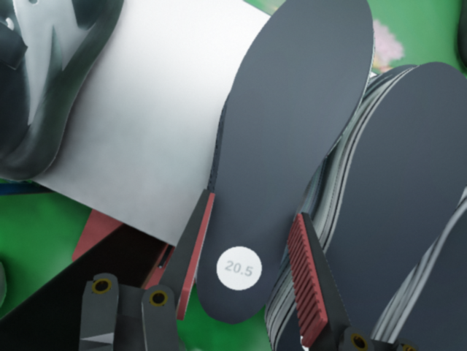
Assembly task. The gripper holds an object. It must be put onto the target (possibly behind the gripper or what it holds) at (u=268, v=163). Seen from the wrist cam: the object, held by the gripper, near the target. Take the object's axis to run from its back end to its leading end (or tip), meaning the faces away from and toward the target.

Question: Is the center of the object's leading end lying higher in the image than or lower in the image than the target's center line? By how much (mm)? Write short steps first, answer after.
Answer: Leading end at [265, 159], target at [268, 163]
Gap along the axis ≈ 4.1 mm
Pushed straight on, it lands at [265, 158]
Its miss has a component of 4.5 px toward the top of the picture
Scale that way ≈ 1.51 px/mm
Offset = 4.5 / 1.51 = 3.0 mm
Answer: higher, 3.0 mm
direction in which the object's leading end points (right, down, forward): [-0.01, -0.12, 0.99]
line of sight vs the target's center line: 10 degrees
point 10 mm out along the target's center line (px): [270, 164]
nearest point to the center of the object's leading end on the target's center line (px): [269, 164]
